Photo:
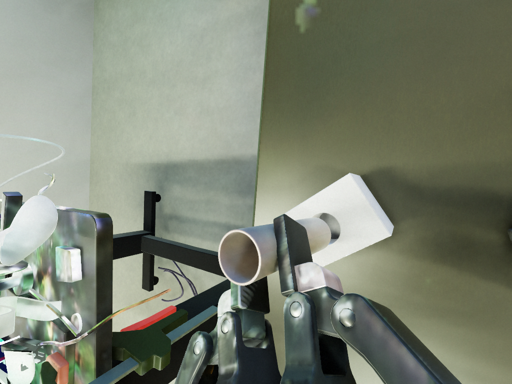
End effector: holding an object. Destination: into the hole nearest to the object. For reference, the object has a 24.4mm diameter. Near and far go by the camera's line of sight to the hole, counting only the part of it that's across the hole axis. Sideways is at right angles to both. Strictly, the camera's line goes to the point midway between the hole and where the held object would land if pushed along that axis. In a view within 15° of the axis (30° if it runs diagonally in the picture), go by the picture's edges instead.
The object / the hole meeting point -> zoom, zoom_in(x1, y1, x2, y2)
zoom_in(240, 160, 380, 300)
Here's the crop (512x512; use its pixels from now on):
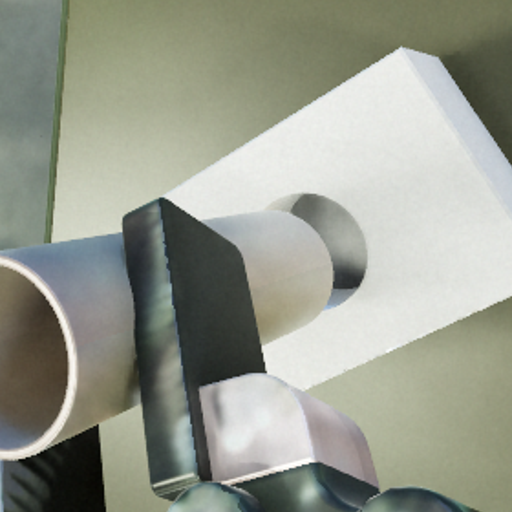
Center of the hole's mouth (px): [306, 252]
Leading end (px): [273, 270]
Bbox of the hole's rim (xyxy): [249, 192, 367, 311]
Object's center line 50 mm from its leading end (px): [151, 307]
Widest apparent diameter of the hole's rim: 124 px
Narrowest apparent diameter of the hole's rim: 113 px
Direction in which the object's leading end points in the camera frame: [0.58, 0.03, 0.82]
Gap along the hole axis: 18.5 mm
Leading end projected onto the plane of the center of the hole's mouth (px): [299, 257]
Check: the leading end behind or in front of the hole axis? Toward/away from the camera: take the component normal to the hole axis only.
Behind
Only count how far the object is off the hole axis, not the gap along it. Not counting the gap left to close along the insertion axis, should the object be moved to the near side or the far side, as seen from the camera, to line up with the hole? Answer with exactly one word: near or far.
near
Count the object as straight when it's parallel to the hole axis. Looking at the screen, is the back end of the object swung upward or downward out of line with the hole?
upward
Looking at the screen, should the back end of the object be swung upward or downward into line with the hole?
downward
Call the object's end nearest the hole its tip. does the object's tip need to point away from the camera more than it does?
yes
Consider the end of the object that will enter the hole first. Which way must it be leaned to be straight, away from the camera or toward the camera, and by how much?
Away from the camera, 2°
